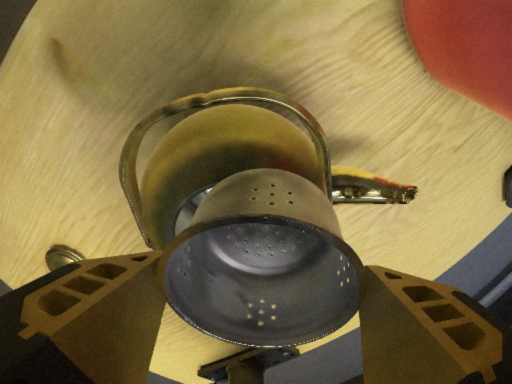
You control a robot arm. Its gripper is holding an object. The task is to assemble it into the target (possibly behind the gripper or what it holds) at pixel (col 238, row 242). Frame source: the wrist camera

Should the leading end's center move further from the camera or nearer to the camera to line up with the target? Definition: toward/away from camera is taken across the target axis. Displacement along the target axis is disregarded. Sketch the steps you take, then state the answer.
Leading end at [266, 228], target at [238, 242]
Gap along the axis ≈ 14.1 mm
Pushed straight in, it lands at [263, 211]
Its miss has a component of 28.2 px nearer to the camera
Scale that way ≈ 1.47 px/mm
Offset = 28.2 / 1.47 = 19.2 mm
Final answer: Further
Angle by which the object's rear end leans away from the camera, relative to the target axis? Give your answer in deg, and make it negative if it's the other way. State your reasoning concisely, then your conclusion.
Leading end at [266, 228]
30 mm back along its center line: [263, 275]
If it were straight, that would be at [275, 275]
The difference has a component of 0.6 px nearer to the camera
At about 1.7 px/mm, that's 0.6 / 1.7 = 0.4 mm
Its rear end leans asin(0.4 / 30) = 1° that way, so its leading end points further from the camera
Final answer: -1
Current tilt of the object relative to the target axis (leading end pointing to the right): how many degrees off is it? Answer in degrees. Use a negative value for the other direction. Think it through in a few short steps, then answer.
Leading end at [266, 228]
30 mm back along its center line: [263, 275]
If it were straight, that would be at [275, 275]
The difference has a component of 12.4 px to the left
At about 2.63 px/mm, that's 12.4 / 2.63 = 4.7 mm
Its rear end leans asin(4.7 / 30) = 9° that way, so its leading end points to the right
Final answer: 9
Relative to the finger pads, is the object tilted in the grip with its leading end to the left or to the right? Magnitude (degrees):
Left, 1 deg
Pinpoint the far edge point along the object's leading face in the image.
[268, 271]
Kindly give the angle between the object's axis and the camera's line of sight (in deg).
38 deg
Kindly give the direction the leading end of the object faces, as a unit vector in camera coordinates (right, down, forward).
[0.08, -0.49, 0.87]
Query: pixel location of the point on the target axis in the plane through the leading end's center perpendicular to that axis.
[239, 259]
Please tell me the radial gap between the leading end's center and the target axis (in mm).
24.4 mm
